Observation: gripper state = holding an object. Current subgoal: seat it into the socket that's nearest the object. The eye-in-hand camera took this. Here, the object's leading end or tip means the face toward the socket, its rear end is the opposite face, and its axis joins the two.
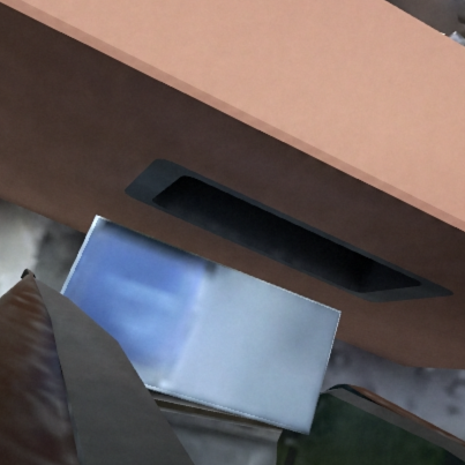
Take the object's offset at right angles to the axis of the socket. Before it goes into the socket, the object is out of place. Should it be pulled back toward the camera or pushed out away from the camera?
Pushed out

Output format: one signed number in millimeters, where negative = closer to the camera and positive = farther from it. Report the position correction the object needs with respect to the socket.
2

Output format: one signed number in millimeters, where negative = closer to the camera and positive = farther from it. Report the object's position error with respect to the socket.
-2

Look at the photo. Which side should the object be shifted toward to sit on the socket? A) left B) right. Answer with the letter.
B
